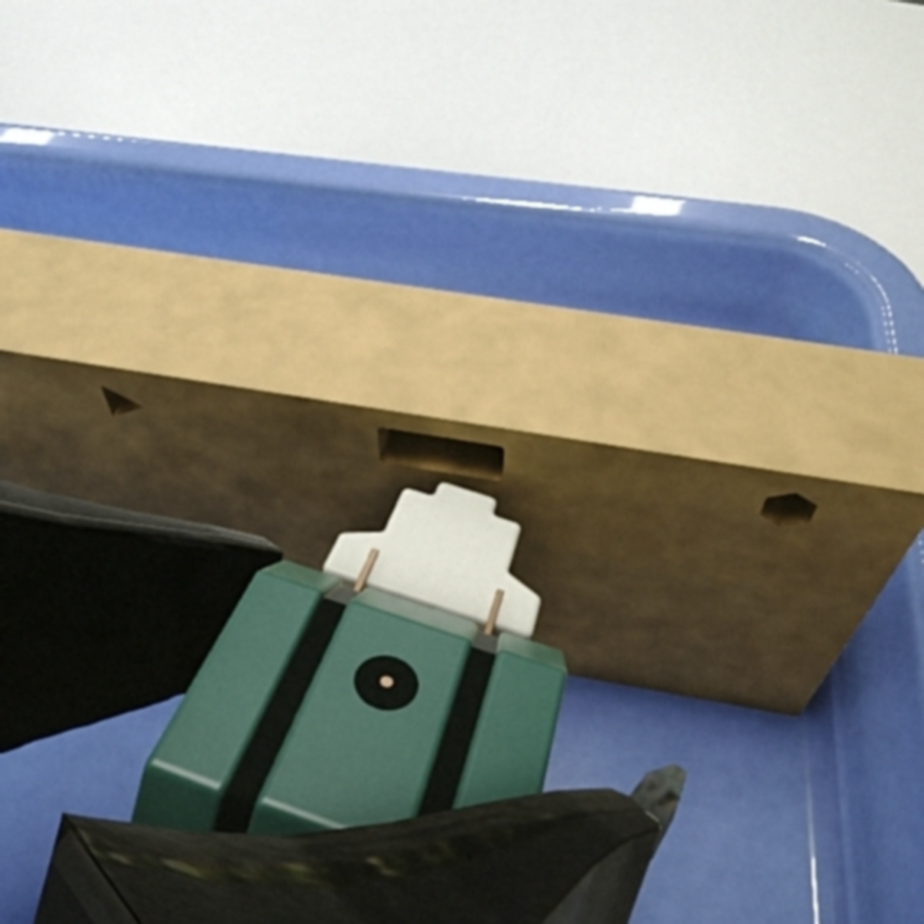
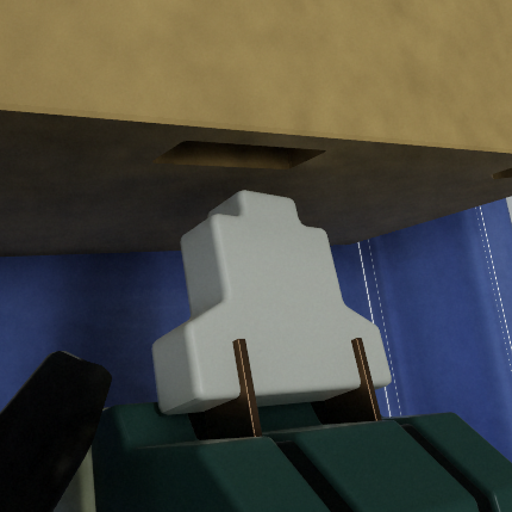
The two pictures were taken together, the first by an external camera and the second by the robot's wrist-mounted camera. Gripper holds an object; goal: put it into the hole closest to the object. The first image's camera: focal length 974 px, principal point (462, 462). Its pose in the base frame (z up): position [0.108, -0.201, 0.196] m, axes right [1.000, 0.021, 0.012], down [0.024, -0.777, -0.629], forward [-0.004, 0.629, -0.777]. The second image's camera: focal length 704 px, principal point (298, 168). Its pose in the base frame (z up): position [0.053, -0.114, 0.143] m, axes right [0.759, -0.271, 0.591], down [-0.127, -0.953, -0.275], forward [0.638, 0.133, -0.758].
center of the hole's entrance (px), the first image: (440, 454)
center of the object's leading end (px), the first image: (464, 505)
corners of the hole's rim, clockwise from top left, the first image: (377, 426), (504, 446), (502, 481), (380, 461)
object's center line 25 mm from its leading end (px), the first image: (423, 614)
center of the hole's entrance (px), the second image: (242, 156)
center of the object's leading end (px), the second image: (250, 204)
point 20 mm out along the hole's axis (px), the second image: (261, 316)
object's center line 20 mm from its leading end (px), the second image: (278, 349)
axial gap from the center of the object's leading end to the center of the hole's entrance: 4.5 mm
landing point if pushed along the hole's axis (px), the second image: (246, 172)
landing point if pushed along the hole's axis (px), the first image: (469, 485)
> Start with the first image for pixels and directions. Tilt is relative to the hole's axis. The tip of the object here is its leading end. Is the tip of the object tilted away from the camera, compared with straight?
Yes
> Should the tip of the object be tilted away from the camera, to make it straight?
No
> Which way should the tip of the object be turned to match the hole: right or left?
Left
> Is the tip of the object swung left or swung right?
It's swung right.
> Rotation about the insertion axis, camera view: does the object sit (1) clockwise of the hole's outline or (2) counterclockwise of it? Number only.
1
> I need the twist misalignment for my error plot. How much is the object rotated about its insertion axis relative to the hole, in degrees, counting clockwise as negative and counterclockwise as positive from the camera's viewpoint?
-8°
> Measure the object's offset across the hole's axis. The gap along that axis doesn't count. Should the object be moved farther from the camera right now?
No
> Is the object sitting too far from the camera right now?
Yes
